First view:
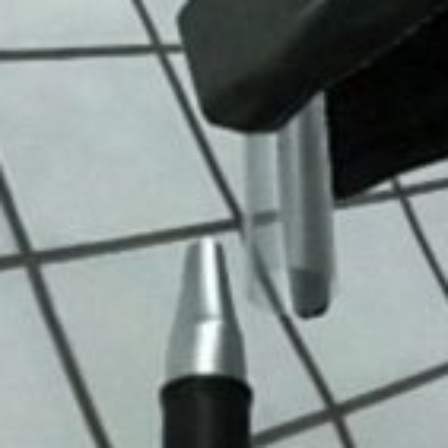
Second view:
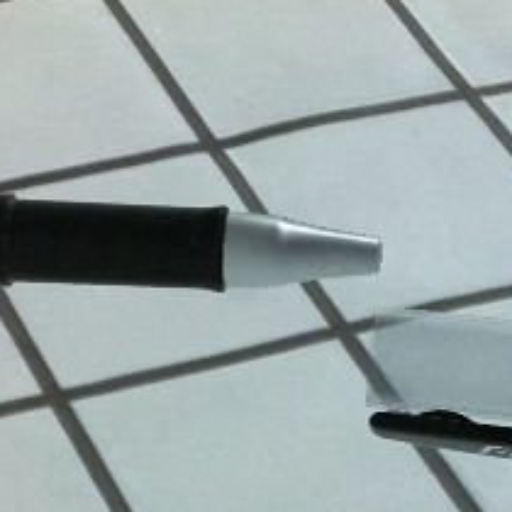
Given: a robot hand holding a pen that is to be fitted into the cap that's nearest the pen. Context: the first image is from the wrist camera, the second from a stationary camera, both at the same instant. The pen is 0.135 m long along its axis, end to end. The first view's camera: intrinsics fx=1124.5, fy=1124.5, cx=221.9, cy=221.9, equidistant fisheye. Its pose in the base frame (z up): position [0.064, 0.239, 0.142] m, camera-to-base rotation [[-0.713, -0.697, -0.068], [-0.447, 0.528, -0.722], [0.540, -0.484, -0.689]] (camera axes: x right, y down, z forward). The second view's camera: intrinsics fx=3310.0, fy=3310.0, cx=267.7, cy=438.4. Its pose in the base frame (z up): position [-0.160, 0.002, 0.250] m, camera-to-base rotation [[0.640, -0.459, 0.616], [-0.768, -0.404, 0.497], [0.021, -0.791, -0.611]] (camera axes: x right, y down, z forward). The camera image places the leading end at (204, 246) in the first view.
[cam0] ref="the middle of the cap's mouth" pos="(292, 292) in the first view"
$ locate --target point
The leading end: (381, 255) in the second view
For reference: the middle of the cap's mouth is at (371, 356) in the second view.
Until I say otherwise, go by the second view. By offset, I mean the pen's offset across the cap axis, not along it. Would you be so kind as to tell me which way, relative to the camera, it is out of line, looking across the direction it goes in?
Away from the camera

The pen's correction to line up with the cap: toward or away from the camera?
Toward

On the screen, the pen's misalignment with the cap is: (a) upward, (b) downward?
(a) upward

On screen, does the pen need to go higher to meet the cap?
No

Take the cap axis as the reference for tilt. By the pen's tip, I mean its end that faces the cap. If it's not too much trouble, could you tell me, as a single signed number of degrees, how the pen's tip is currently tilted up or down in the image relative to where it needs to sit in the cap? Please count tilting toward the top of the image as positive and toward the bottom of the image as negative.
+3°
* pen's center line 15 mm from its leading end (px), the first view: (206, 388)
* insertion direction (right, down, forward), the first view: [-0.01, -0.82, 0.58]
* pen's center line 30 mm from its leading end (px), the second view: (79, 243)
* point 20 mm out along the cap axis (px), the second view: (165, 336)
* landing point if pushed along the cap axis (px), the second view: (385, 256)
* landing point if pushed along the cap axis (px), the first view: (204, 242)

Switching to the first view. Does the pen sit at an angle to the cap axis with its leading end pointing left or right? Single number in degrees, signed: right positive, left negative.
0
